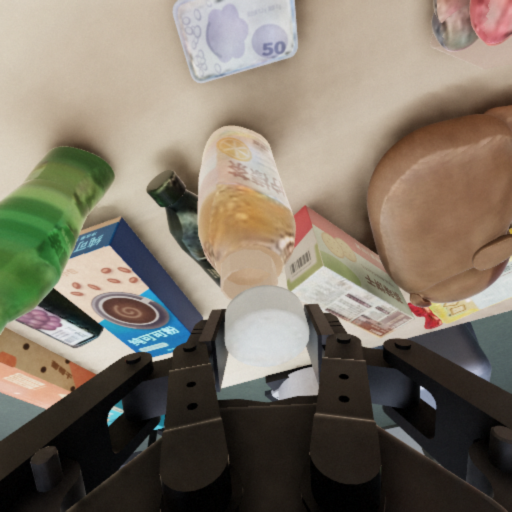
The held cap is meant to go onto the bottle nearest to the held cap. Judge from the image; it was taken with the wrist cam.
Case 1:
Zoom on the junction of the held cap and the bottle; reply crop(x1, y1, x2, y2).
crop(200, 210, 370, 380)
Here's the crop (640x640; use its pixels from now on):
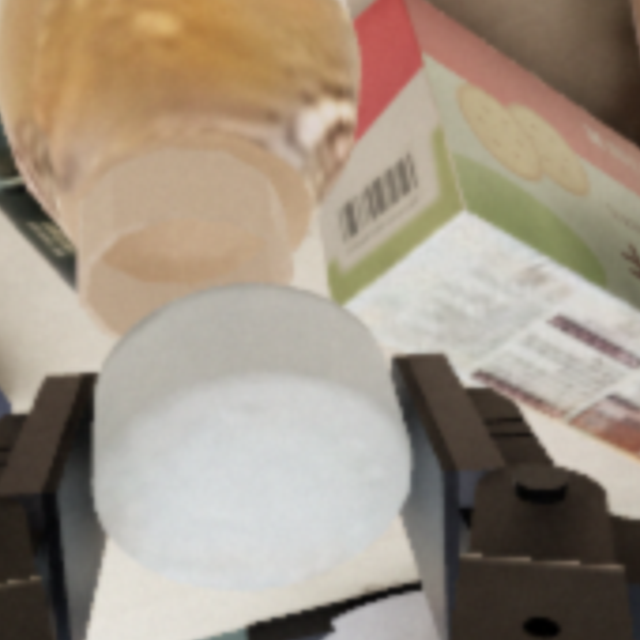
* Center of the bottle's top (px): (186, 288)
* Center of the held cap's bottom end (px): (241, 394)
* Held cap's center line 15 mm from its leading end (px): (253, 482)
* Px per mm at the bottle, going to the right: 6.6
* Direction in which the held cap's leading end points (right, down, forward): [-0.07, -0.55, 0.83]
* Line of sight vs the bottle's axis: 49°
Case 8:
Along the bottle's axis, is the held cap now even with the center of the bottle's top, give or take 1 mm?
No
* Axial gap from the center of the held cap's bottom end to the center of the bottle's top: 26 mm
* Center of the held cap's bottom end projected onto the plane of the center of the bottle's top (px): (225, 250)
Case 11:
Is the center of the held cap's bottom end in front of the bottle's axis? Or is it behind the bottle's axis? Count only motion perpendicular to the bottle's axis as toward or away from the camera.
In front
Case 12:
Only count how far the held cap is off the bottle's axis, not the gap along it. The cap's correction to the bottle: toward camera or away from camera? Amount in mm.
Away from camera, 8 mm.
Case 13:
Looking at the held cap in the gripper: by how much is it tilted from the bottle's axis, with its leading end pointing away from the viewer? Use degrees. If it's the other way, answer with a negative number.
10
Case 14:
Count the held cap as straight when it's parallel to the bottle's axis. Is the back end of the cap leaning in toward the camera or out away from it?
toward
